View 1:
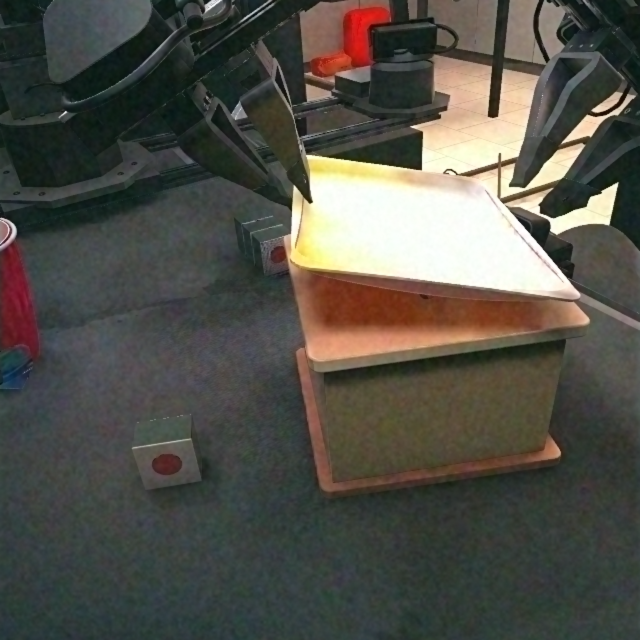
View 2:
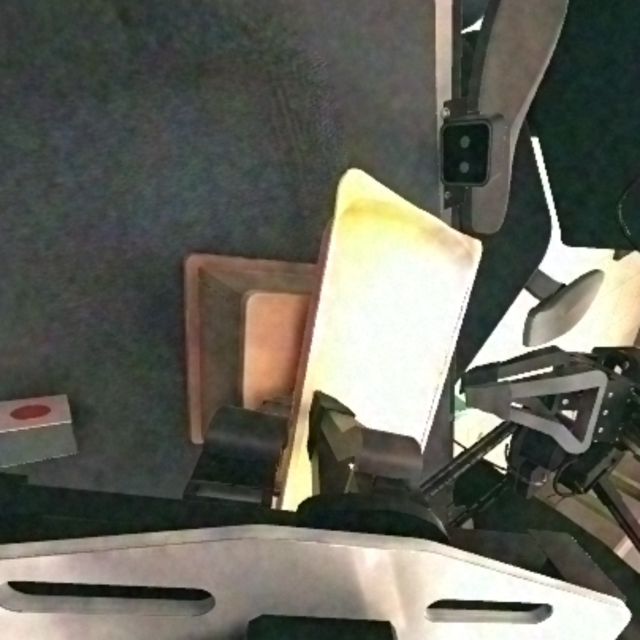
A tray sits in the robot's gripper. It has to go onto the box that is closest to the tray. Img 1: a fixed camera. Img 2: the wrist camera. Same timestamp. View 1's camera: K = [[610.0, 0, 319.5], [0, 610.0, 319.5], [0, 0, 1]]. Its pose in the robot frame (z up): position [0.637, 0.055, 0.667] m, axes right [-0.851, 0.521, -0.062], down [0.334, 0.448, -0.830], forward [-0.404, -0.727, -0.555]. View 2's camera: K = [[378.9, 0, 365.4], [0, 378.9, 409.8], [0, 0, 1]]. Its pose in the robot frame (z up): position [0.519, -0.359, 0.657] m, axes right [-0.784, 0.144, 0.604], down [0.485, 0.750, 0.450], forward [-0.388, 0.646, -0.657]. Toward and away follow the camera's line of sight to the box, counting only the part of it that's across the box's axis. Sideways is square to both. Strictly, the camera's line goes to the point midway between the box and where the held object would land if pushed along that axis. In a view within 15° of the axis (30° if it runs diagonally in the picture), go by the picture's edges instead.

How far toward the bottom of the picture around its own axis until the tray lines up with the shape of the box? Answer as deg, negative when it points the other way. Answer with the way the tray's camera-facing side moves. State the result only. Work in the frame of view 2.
7
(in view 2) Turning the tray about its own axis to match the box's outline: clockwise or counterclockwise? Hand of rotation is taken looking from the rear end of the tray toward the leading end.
counterclockwise
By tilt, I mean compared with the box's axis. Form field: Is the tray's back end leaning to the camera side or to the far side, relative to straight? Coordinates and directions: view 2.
The back end leans 8° to the far side.
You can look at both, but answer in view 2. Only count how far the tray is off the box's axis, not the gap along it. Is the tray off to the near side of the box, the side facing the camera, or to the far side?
near
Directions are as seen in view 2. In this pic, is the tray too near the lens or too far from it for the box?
Too near
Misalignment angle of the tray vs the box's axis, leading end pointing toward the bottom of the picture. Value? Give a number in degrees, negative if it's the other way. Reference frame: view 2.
10
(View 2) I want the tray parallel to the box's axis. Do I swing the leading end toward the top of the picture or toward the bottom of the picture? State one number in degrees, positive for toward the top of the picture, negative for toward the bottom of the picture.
10
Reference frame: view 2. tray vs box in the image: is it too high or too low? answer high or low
high
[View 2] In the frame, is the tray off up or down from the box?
up
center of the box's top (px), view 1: (415, 272)
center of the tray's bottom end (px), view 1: (404, 228)
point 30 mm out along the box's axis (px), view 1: (416, 226)
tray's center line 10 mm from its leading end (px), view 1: (408, 212)
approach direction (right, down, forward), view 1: [0.06, 0.83, 0.55]
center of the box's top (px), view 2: (350, 409)
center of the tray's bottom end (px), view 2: (372, 394)
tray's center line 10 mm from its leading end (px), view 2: (384, 399)
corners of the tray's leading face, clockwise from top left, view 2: (325, 185), (461, 253), (394, 495), (263, 565)
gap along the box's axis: 20 mm
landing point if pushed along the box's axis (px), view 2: (353, 381)
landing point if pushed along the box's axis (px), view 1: (404, 256)
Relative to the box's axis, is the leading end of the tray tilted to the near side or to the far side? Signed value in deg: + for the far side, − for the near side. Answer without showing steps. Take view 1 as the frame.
-7
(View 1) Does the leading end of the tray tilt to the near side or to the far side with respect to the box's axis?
near side
